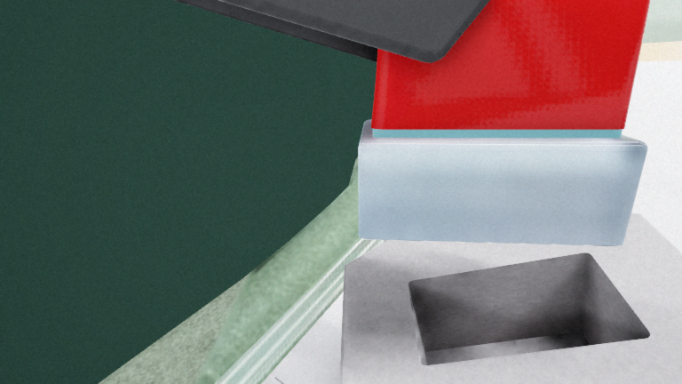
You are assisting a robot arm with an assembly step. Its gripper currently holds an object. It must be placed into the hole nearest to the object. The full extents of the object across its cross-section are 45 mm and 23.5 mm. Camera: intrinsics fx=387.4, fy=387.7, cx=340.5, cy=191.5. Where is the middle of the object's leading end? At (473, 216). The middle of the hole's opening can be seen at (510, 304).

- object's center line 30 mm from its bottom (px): (489, 59)
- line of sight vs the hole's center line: 40.1 degrees
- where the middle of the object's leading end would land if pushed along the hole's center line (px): (483, 314)
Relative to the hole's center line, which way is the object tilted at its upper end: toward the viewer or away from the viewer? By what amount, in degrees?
away, 15.6 degrees
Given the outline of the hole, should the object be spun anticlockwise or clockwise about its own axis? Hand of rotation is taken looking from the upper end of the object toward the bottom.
anticlockwise
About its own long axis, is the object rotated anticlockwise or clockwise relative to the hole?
clockwise
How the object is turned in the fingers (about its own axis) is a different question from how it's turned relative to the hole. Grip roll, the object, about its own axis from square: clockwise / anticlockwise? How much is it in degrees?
0.0 degrees
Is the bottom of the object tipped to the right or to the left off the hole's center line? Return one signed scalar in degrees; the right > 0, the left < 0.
-9.9
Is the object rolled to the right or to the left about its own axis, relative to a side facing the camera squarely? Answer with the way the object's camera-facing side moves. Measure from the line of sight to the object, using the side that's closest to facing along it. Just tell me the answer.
right
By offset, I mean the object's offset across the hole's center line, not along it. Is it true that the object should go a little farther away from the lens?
Yes
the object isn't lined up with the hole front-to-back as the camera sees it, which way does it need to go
back, away from the camera
